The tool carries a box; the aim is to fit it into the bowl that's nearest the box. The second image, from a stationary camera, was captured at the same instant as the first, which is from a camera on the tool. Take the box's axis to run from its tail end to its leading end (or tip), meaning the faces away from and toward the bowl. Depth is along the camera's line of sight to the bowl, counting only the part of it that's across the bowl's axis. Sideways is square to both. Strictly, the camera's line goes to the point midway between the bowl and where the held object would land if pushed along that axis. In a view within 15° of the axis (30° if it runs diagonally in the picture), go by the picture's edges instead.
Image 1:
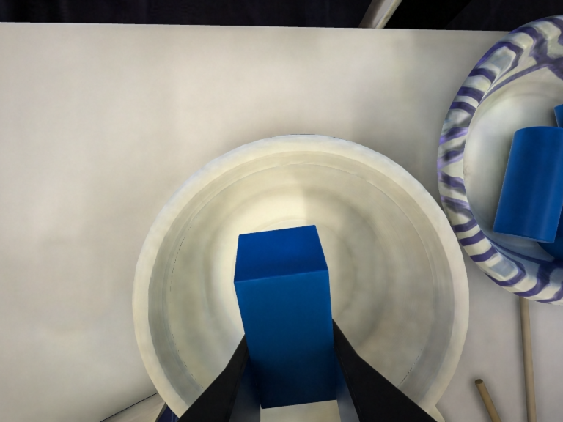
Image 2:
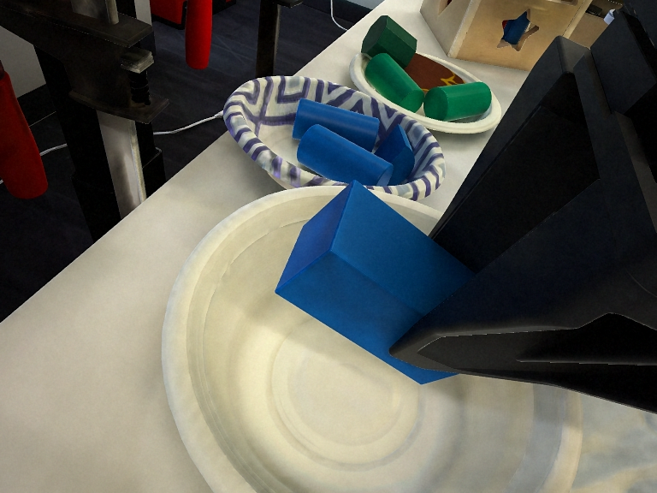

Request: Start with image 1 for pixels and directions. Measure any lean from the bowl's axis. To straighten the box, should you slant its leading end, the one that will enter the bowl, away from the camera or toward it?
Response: away

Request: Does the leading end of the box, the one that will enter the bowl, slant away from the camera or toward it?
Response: toward

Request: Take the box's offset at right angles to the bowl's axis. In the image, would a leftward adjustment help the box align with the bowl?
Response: No

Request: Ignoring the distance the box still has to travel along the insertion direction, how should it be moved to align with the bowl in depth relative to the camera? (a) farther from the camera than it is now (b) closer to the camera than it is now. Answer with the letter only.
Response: a

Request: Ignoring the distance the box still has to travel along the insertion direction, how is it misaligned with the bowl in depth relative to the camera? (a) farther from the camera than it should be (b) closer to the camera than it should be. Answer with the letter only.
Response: b
